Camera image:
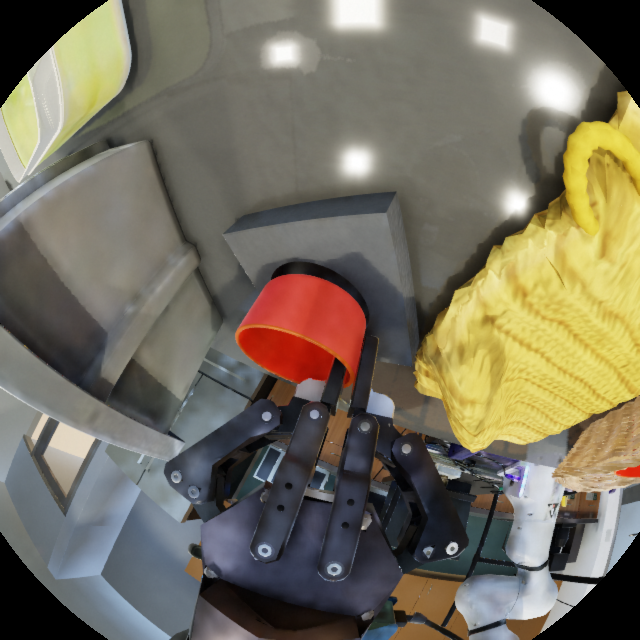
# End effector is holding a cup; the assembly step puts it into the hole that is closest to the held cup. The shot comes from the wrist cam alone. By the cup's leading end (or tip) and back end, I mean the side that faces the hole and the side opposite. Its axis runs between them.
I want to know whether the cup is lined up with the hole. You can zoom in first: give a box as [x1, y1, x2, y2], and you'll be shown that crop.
[210, 190, 420, 400]
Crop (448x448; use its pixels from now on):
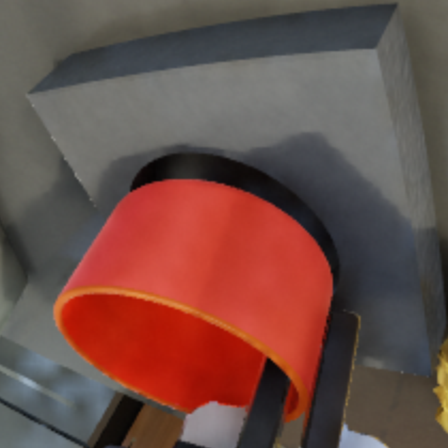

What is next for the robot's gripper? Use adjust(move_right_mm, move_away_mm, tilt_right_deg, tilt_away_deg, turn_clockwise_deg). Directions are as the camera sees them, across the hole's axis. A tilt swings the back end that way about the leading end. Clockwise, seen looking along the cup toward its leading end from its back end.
adjust(-0.1, 7.7, -6, 0, 0)
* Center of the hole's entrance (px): x=228, y=243
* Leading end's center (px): x=221, y=257
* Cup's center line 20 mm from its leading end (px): x=194, y=322
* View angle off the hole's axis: 56 deg
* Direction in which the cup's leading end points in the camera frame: [0.31, -0.79, 0.52]
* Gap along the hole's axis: 10.0 mm
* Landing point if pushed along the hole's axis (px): x=237, y=230
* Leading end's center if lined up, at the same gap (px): x=213, y=270
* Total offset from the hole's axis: 7.7 mm
